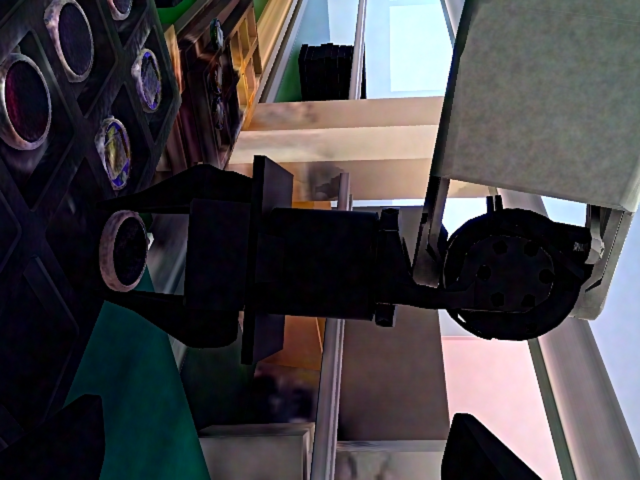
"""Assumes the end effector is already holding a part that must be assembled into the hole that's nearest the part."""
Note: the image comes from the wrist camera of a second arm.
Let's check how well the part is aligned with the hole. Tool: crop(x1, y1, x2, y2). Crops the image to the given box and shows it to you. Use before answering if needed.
crop(0, 100, 290, 390)
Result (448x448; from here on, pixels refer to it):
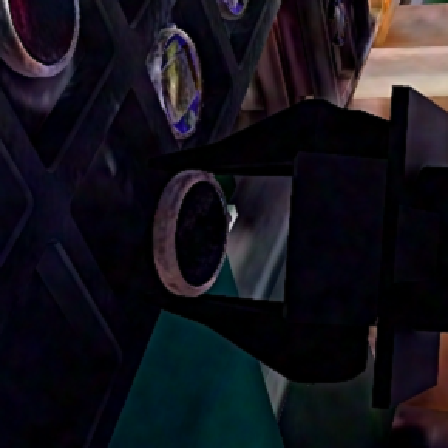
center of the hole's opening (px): (134, 205)
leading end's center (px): (181, 232)
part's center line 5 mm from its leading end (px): (194, 233)
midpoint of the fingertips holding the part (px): (153, 230)
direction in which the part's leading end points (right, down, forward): [-0.98, -0.05, 0.19]
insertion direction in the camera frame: [-0.99, 0.02, 0.11]
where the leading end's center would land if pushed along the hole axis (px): (139, 233)
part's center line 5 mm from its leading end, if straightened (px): (195, 232)
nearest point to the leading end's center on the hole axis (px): (177, 204)

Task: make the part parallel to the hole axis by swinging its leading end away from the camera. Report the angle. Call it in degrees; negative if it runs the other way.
-4.9

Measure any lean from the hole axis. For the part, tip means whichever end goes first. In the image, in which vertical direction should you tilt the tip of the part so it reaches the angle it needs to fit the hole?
Down

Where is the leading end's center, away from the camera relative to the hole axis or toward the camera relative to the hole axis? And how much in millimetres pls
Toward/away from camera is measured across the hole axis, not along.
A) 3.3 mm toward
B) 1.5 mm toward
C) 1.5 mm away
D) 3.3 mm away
D
